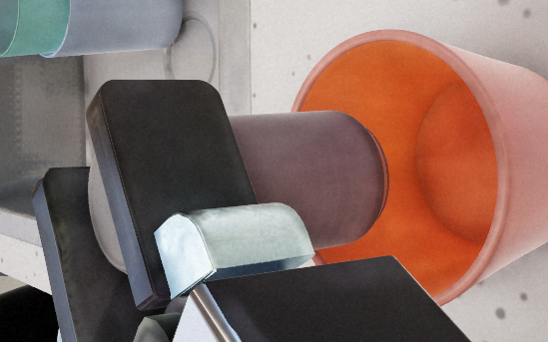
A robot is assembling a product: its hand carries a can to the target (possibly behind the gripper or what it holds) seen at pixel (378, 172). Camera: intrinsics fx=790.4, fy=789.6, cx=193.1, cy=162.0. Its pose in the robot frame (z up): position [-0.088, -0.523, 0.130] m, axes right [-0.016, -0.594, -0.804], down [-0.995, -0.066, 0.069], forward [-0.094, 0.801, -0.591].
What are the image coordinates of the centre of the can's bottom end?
(346, 176)
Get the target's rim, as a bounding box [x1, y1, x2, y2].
[288, 39, 494, 303]
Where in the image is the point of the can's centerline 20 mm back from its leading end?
(271, 184)
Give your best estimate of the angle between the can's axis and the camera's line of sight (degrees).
46.2°
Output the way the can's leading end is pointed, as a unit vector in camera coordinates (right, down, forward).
[0.84, -0.08, 0.54]
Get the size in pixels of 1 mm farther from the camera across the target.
3.8
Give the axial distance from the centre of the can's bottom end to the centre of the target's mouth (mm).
3.3 mm
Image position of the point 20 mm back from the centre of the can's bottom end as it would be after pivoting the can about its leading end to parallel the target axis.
(275, 184)
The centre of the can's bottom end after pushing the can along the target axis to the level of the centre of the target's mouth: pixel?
(357, 174)
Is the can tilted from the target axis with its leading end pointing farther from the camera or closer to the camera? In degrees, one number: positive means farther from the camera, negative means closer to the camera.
-3.2
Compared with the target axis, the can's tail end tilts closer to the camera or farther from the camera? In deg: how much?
farther, 3.2°
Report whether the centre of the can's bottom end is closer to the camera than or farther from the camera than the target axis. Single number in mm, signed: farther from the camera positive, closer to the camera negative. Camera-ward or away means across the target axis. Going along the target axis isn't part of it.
5.7
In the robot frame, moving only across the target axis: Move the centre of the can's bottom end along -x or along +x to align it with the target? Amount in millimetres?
+x, 0.9 mm
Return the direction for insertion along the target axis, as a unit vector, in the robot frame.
[0.00, 0.00, -1.00]
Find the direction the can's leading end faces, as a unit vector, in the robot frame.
[0.01, -0.06, -1.00]
